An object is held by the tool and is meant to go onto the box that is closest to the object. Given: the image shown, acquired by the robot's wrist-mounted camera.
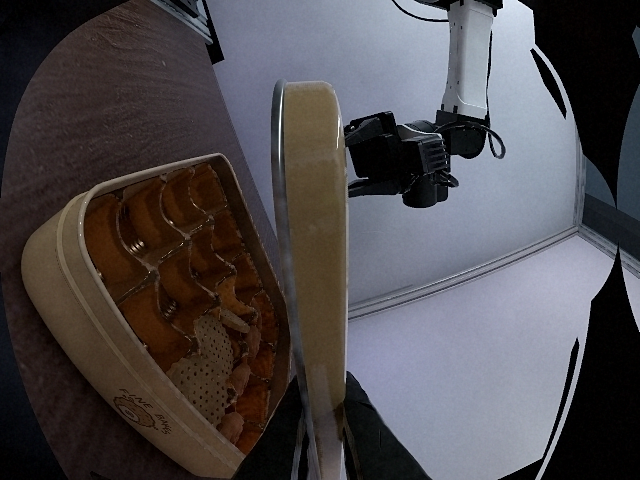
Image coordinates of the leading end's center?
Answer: (304, 276)
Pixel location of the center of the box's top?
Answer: (239, 295)
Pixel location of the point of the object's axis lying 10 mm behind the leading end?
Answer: (322, 275)
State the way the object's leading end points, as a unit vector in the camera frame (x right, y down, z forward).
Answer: [-1.00, 0.06, -0.03]
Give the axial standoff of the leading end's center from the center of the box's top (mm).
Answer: 47.0
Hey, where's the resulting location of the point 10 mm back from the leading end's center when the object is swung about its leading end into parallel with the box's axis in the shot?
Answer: (321, 271)
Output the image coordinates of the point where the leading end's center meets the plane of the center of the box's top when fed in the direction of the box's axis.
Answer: (232, 295)
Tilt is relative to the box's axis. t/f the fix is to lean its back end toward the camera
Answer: true
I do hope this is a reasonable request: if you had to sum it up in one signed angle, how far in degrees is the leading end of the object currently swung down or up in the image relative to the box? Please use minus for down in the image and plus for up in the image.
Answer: +12.6°
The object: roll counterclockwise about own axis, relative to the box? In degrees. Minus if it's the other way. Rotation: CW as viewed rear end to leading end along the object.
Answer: 3.6
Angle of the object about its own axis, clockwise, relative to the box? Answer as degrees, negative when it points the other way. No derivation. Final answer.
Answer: -3.6
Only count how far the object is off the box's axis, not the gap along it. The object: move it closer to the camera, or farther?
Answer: Farther
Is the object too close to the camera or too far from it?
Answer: Too close
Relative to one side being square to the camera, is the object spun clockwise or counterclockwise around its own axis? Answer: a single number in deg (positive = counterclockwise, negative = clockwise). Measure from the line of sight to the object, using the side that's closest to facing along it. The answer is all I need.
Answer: 31.9
